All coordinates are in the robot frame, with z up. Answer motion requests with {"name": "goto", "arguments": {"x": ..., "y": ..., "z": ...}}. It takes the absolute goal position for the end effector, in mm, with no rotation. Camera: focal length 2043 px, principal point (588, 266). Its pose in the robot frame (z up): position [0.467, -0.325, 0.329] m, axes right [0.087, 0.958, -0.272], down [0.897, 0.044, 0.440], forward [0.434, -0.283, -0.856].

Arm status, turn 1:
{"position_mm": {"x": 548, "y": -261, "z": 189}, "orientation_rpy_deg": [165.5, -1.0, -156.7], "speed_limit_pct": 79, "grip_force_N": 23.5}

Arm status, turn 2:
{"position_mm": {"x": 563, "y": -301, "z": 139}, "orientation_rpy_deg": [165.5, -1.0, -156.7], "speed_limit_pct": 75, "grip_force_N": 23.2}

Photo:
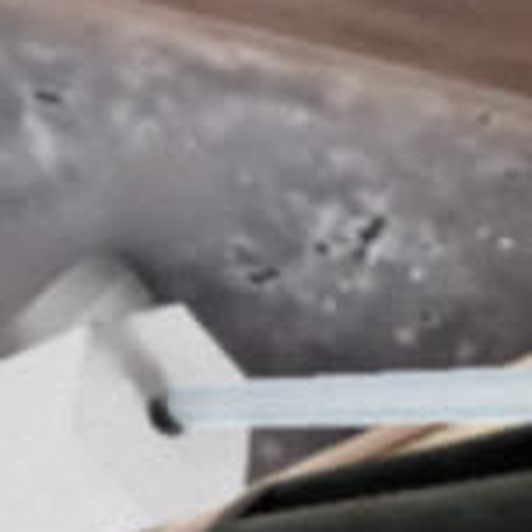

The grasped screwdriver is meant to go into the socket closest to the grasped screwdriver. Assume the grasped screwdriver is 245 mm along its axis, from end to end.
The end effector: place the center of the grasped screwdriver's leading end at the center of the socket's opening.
{"name": "goto", "arguments": {"x": 565, "y": -304, "z": 139}}
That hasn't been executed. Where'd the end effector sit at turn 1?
{"x": 548, "y": -261, "z": 189}
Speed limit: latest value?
75%
